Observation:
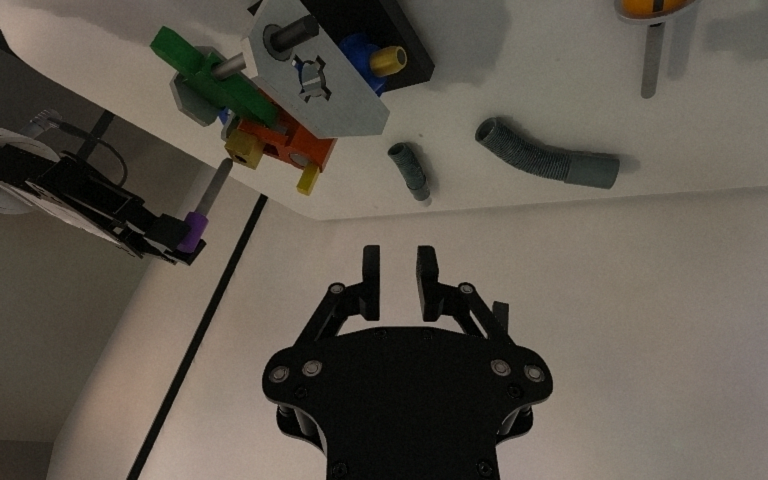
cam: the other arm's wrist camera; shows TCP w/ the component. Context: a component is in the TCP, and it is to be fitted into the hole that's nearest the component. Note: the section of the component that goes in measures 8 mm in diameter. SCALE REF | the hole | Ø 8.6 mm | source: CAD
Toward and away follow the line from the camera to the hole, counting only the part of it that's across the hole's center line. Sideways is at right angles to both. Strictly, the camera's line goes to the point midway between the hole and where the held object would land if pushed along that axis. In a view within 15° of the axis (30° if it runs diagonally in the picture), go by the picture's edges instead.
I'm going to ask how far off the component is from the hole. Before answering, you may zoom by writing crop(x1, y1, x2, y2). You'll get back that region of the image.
crop(190, 120, 290, 220)
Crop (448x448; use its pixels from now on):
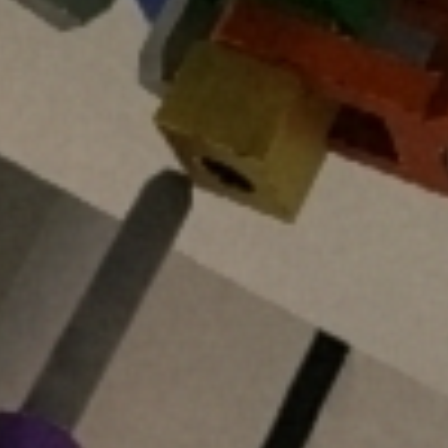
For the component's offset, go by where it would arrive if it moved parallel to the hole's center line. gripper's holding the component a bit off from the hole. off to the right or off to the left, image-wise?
to the left
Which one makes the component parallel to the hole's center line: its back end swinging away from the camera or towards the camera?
Away
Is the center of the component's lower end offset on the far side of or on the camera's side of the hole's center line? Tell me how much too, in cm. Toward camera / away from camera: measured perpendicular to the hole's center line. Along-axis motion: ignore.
Can't tell exactly from this view: somewhere between 0.0 cm and 1.1 cm to the far side. A closer look or another angle would help.
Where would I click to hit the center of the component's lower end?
(177, 177)
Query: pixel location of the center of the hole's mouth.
(225, 174)
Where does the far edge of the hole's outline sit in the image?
(221, 181)
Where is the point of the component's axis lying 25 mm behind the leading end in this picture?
(114, 294)
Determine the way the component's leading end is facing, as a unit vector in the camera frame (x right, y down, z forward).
[0.18, -0.85, 0.49]
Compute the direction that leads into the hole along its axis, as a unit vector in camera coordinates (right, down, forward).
[0.32, -0.91, 0.26]
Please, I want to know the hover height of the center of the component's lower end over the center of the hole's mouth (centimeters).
0.2
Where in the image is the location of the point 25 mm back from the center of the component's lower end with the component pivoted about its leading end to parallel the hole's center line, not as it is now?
(110, 309)
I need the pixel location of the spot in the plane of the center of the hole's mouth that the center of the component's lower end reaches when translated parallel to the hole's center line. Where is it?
(183, 167)
